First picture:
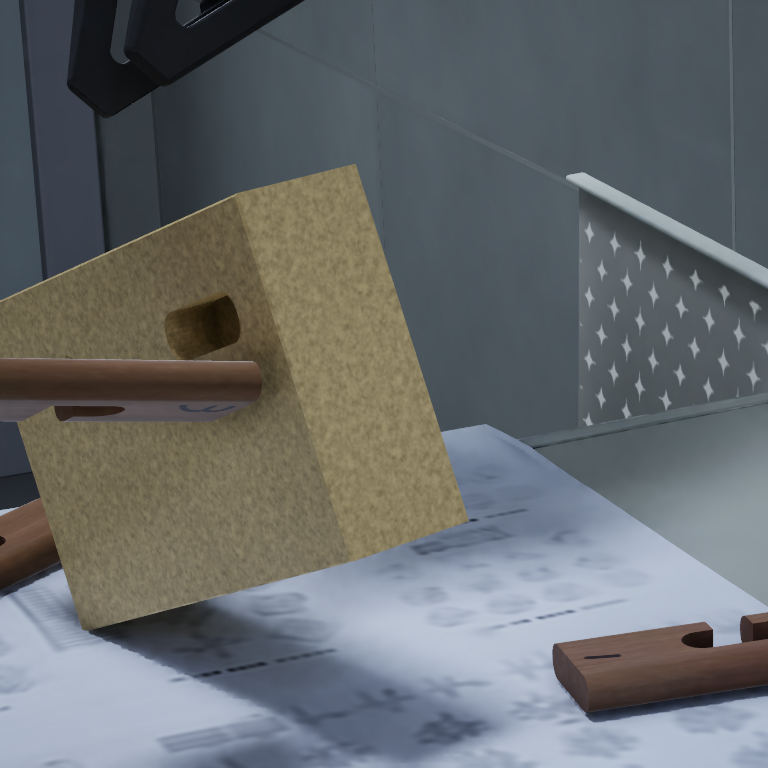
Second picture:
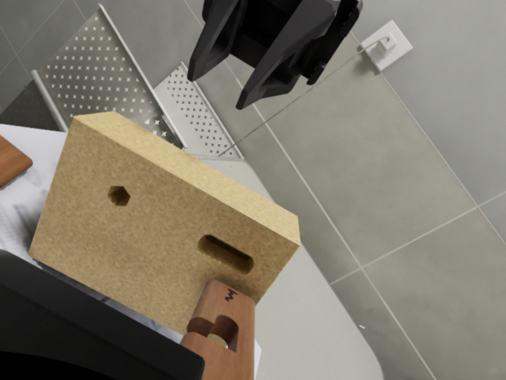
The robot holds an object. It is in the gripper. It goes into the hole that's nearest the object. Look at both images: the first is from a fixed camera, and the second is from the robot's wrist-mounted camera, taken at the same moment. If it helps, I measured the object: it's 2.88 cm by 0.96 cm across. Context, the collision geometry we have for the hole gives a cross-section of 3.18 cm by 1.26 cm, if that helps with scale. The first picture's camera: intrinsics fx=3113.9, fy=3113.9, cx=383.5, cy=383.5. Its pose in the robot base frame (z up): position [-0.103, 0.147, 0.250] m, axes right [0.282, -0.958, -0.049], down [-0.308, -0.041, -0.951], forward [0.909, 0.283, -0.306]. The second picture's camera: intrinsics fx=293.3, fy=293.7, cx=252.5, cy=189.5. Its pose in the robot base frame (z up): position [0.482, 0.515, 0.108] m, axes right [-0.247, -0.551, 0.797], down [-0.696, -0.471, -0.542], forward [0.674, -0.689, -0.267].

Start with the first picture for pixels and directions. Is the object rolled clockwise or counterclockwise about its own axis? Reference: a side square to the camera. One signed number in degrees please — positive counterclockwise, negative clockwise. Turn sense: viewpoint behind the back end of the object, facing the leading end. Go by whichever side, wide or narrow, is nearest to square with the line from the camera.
+13
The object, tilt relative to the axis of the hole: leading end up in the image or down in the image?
Down
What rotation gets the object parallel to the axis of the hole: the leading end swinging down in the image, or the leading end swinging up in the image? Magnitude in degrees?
Up, 15 deg
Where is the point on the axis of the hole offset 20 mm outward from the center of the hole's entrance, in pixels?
(133, 346)
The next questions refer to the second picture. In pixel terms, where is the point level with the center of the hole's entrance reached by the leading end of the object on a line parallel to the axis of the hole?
(231, 289)
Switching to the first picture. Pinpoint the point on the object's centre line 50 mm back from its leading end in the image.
(38, 390)
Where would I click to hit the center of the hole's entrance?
(201, 327)
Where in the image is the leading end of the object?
(231, 392)
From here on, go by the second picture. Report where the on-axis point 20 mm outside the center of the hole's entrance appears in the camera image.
(217, 277)
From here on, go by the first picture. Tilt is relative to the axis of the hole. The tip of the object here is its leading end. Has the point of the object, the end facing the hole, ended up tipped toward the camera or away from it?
Toward the camera
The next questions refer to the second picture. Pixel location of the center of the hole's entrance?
(225, 254)
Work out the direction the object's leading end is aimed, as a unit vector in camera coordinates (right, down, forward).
[0.01, -0.08, 1.00]
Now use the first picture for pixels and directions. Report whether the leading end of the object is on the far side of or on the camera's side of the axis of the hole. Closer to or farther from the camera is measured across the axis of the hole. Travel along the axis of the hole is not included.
Camera's side
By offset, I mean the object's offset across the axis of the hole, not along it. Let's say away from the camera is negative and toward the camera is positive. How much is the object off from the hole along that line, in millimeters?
+13.6 mm
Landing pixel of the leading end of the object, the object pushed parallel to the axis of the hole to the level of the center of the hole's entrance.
(252, 385)
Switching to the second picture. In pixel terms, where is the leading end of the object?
(229, 296)
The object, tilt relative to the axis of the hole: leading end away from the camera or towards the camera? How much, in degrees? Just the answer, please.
Away, 15 deg
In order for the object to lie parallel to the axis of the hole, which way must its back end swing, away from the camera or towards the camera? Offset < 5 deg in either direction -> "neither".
Away
